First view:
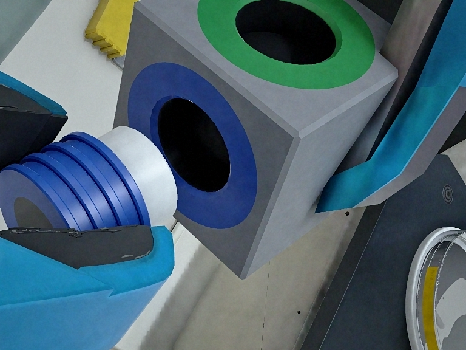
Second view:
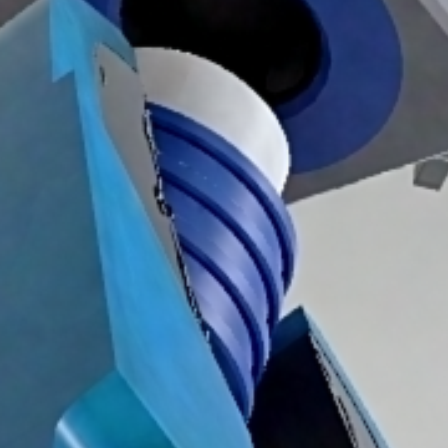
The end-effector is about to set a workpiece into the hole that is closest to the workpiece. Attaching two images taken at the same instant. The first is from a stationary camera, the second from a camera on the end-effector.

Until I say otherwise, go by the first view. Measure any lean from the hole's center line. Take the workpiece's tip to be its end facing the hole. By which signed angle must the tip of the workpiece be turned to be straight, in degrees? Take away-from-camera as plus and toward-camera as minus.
+4°

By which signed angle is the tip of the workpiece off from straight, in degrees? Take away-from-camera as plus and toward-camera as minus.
-4°
